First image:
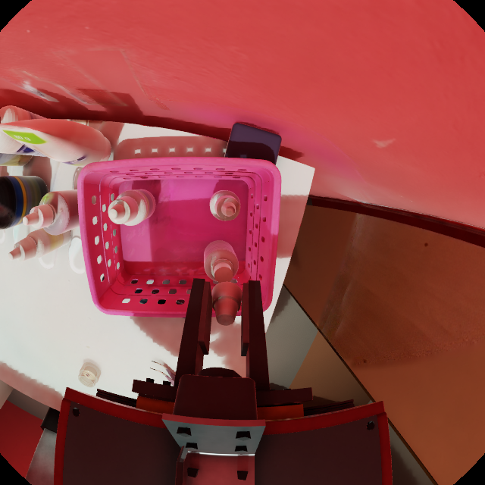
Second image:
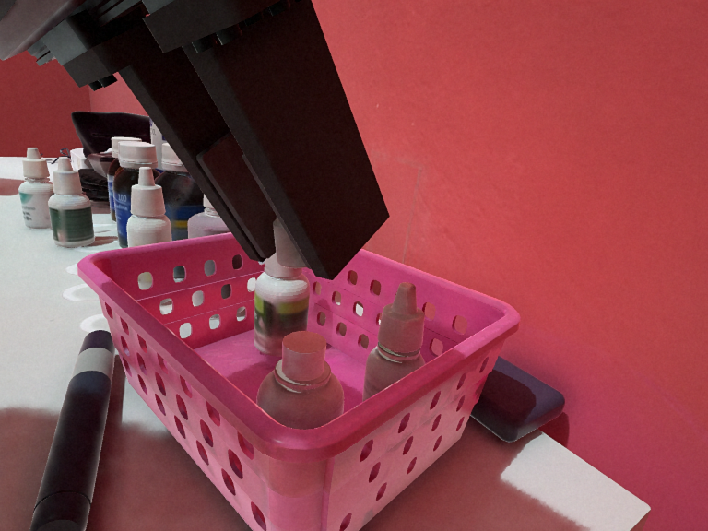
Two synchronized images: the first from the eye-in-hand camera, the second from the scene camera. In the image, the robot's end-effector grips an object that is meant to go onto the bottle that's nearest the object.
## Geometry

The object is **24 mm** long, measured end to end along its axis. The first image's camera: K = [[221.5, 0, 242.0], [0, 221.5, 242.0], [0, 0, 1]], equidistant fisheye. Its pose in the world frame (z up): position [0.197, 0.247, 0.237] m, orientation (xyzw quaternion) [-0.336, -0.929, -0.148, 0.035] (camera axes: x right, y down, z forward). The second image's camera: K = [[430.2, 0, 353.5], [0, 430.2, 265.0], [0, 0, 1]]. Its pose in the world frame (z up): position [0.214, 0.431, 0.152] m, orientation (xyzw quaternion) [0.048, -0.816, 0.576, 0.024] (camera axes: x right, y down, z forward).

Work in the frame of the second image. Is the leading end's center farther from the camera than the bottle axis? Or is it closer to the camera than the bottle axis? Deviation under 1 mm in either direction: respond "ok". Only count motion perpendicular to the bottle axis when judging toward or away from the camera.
ok

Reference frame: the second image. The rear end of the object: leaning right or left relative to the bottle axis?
left

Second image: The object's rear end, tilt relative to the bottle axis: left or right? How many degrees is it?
15 deg left
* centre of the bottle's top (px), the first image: (223, 275)
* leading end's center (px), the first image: (227, 293)
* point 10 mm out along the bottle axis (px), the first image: (224, 280)
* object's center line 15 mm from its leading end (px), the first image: (226, 309)
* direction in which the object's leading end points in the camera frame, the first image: [-0.02, -0.45, 0.89]
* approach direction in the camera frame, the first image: [-0.16, -0.25, 0.95]
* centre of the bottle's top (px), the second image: (304, 341)
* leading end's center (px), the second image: (309, 255)
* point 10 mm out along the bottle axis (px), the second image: (306, 314)
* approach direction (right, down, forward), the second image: [-0.09, 0.94, 0.34]
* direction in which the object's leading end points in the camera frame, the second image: [0.16, 0.91, 0.39]
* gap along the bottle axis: 29.7 mm
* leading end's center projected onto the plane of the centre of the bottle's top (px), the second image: (304, 340)
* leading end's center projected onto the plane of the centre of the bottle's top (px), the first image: (223, 275)
